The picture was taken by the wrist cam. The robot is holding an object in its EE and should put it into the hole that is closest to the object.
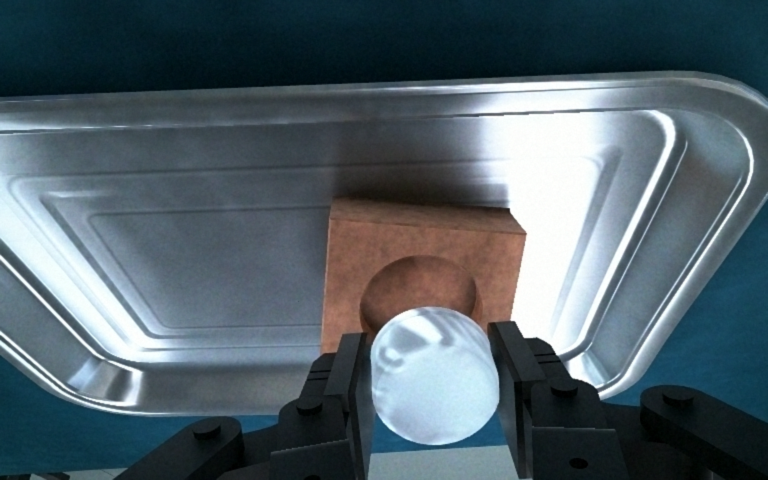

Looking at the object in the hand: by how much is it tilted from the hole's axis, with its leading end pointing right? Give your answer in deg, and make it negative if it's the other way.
+4
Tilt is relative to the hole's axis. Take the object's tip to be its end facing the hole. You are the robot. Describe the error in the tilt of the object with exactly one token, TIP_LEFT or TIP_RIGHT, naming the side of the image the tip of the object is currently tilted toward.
TIP_RIGHT
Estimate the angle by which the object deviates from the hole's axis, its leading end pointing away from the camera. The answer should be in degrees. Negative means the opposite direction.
-2
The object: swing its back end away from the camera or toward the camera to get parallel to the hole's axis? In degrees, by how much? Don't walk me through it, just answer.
Toward, 2°
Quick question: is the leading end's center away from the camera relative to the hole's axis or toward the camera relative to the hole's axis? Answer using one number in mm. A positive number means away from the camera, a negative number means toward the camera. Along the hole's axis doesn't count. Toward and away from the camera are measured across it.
+3.5
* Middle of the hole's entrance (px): (421, 312)
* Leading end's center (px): (430, 358)
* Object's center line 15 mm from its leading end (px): (433, 393)
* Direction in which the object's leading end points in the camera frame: [0.02, -0.38, 0.92]
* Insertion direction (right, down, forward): [-0.04, -0.34, 0.94]
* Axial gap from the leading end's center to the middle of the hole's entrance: 19.9 mm
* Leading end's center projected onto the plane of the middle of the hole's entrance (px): (423, 322)
